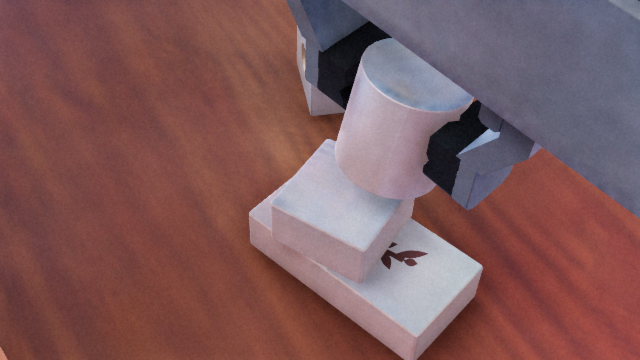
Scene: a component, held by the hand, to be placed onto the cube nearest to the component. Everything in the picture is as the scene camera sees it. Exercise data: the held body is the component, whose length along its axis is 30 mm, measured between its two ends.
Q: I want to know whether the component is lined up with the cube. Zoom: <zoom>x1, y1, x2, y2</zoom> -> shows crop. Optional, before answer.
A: <zoom>200, 0, 540, 340</zoom>
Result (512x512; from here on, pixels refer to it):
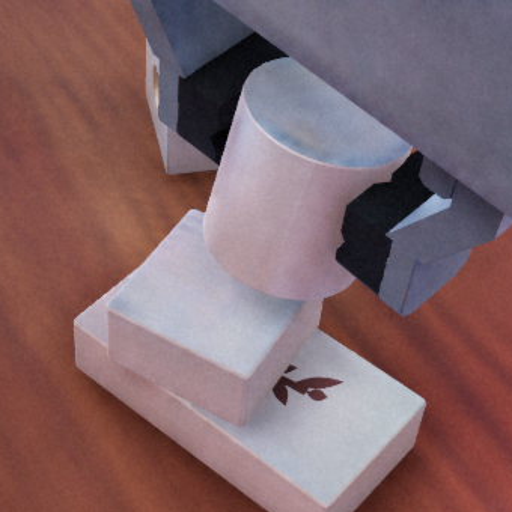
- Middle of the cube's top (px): [218, 287]
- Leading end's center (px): [282, 242]
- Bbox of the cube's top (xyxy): [102, 205, 331, 380]
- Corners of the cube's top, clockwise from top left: [192, 205], [331, 269], [248, 380], [102, 305]
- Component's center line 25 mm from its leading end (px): [322, 132]
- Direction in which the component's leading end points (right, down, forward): [-0.21, 0.70, 0.68]
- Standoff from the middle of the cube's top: 8.0 mm
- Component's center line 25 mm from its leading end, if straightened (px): [295, 136]
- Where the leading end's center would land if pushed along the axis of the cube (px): [278, 272]
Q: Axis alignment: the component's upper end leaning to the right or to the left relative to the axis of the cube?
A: Right
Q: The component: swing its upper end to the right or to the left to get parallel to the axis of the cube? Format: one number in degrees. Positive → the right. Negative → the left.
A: -9.8
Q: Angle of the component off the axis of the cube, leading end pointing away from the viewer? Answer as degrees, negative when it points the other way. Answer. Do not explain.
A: -5.2
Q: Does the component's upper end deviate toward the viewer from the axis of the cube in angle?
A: No
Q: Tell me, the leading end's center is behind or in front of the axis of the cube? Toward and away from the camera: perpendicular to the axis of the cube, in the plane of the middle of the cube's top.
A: Behind
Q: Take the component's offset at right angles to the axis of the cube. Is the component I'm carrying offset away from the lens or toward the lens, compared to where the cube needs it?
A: It's offset away from the lens.
